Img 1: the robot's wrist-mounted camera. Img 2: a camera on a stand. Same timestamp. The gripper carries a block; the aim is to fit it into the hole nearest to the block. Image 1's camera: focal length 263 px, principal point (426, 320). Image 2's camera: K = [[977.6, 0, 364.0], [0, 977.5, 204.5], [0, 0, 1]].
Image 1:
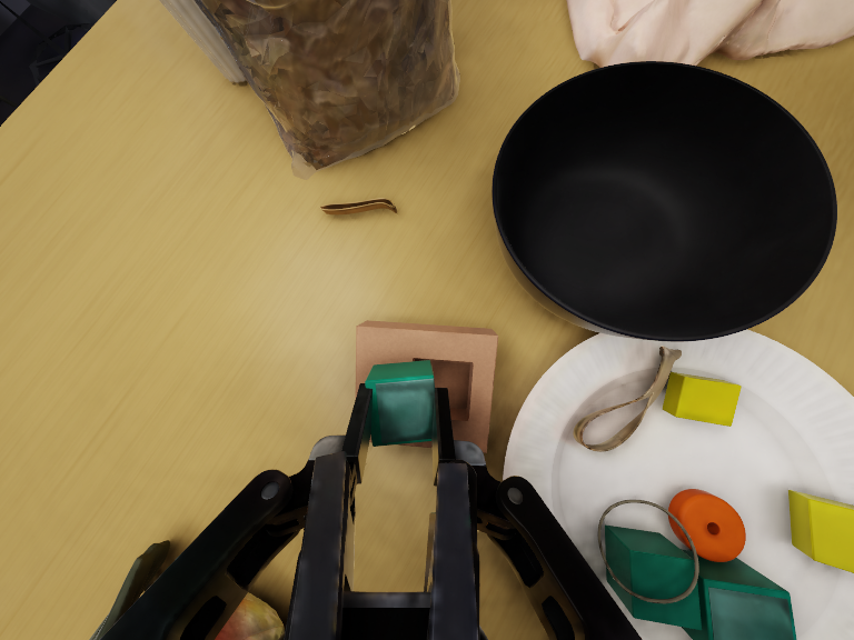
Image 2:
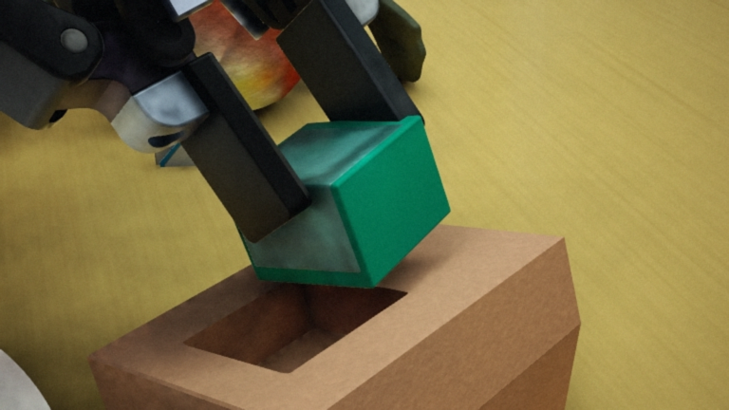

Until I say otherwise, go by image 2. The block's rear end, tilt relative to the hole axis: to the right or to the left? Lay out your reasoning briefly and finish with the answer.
Leading end at (355, 246)
20 mm back along its center line: (327, 170)
If it were straight, that would be at (333, 166)
The difference has a component of 7.8 px to the left
At about 4.44 px/mm, that's 7.8 / 4.44 = 1.8 mm
Its rear end leans asin(1.8 / 20) = 5° that way, so its leading end points to the right
Answer: left
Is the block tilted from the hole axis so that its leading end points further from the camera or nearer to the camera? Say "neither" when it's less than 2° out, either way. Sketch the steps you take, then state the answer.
If it were straight, the block would be seen about 70° from end-on
It's seen about 66° from end-on
Its rear end leans 70 - 66 = 4° nearer to the camera, so its leading end points further from the camera
Answer: further
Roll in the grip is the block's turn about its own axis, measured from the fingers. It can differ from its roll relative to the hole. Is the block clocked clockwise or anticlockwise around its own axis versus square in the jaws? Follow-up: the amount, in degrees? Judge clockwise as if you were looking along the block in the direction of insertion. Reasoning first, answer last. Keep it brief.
Across its leading end, its midline runs from (312, 285) to (393, 211)
Square in the fingers, that would run from (305, 284) to (400, 211)
So it's rolled about 8° anticlockwise
Answer: 8° anticlockwise
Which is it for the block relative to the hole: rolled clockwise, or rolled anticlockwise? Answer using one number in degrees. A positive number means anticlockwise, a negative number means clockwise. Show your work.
Across its leading end, its midline runs from (312, 285) to (393, 211)
Matched to the hole, that would run from (305, 285) to (400, 211)
So it's rolled about 7° anticlockwise
Answer: 7
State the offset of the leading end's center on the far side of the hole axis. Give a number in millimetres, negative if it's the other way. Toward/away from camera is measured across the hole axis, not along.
11.8
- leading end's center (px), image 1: (404, 390)
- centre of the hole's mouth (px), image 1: (440, 389)
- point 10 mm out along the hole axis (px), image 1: (440, 397)
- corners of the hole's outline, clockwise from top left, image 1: (412, 357), (474, 362), (468, 421), (409, 416)
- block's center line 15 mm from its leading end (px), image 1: (403, 402)
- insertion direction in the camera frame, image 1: [0.07, -0.15, 0.99]
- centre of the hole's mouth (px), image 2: (293, 318)
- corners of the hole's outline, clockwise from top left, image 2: (180, 343), (299, 272), (410, 292), (286, 375)
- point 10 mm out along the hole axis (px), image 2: (281, 277)
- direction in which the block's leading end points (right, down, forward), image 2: [0.31, 0.87, 0.38]
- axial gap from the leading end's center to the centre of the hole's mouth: 8.0 mm
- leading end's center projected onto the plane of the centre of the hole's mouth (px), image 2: (363, 277)
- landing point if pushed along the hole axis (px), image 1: (406, 385)
